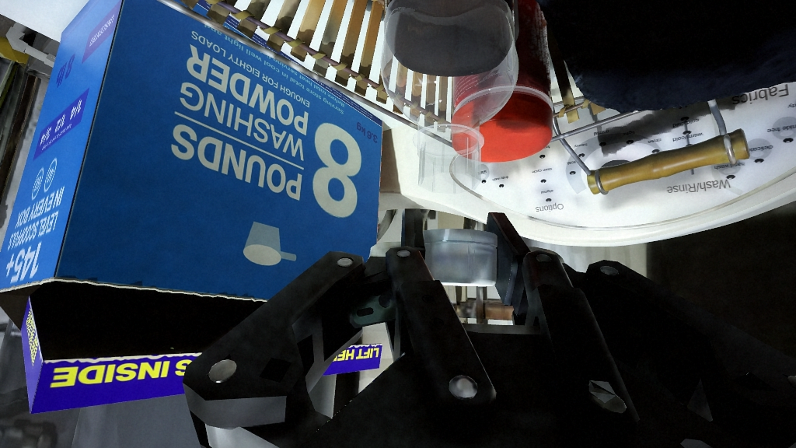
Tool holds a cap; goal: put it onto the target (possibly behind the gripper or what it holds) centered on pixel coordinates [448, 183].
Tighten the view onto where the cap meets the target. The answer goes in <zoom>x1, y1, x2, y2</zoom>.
<zoom>380, 130, 540, 290</zoom>
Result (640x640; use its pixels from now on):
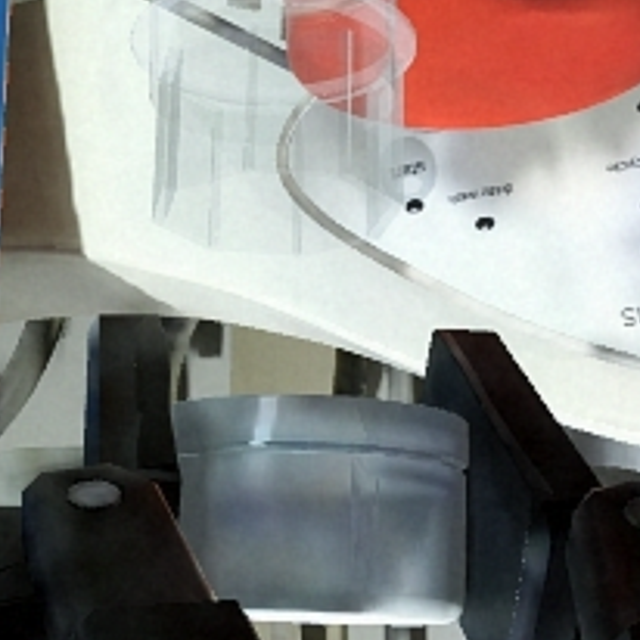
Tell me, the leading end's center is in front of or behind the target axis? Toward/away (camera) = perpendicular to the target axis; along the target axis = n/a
in front
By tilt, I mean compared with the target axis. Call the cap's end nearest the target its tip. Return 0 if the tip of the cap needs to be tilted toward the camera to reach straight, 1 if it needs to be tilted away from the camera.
1
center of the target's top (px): (273, 215)
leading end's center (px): (307, 420)
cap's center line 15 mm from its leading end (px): (304, 572)
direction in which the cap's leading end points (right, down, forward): [0.05, -0.98, 0.18]
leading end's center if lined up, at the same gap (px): (267, 425)
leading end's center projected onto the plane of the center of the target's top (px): (311, 205)
